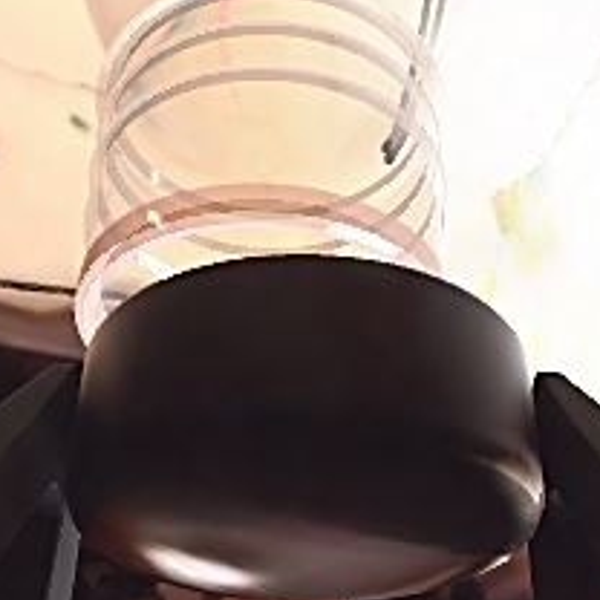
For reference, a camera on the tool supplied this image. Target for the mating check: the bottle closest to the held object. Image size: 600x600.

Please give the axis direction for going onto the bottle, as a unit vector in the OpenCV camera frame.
[0.00, -0.72, 0.69]
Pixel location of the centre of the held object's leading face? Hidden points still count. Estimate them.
(306, 384)
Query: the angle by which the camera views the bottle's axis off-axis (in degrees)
57°
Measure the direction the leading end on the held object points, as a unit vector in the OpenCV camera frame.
[0.01, -0.73, 0.69]
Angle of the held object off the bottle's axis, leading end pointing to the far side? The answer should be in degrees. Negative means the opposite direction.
0
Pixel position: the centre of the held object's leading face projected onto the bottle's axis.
(260, 372)
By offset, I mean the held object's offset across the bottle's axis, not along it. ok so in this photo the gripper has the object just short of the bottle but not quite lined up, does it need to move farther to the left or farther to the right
farther to the left
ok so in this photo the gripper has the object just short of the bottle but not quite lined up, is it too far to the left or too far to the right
too far to the right
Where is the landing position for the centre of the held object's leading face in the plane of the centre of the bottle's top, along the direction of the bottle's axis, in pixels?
(306, 347)
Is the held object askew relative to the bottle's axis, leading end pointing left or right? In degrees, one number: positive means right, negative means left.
1
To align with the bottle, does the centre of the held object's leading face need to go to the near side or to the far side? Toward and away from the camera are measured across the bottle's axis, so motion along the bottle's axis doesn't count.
Near side
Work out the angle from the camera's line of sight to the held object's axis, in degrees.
60°
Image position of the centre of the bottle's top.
(261, 335)
